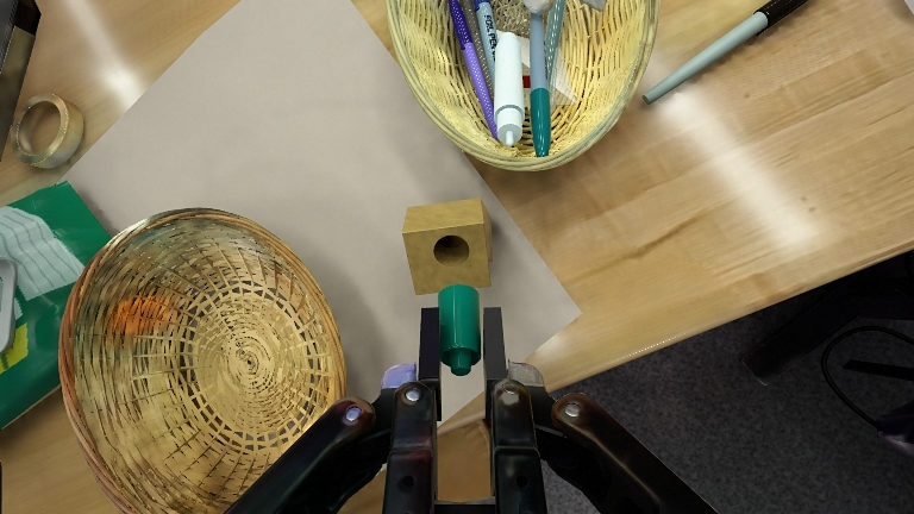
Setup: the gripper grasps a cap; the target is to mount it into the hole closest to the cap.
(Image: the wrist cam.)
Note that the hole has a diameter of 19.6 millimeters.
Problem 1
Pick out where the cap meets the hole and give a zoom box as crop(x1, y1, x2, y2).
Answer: crop(360, 220, 580, 440)
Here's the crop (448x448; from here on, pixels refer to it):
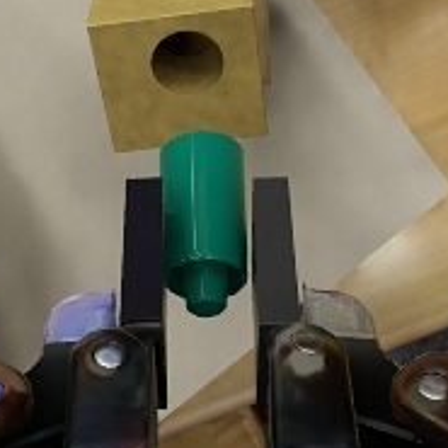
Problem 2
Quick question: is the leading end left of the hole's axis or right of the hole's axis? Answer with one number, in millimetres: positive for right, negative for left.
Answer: 3.2
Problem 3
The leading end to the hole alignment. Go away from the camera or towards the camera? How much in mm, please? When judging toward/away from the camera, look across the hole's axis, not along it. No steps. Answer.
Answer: Away, 4.0 mm
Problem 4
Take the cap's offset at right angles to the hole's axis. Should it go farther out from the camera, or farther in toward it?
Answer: Farther out from the camera, 4.0 mm.
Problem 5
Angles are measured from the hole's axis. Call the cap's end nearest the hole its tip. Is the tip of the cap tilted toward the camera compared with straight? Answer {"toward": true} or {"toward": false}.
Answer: {"toward": true}
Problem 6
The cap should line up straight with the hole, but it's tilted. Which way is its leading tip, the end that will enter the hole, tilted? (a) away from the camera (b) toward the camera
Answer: b
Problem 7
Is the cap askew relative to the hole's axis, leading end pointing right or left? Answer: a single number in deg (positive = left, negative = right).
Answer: 0
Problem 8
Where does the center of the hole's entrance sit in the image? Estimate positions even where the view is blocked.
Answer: [187, 63]
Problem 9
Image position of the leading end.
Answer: [202, 158]
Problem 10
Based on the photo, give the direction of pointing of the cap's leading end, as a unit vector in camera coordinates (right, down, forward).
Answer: [-0.02, -0.73, 0.69]
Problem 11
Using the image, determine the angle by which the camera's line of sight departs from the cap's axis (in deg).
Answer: 52°
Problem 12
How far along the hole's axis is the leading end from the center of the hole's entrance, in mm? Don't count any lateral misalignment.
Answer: 49.9 mm
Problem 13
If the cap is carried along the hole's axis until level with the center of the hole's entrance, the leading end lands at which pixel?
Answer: [199, 49]
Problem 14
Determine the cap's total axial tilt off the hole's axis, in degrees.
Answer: 17°
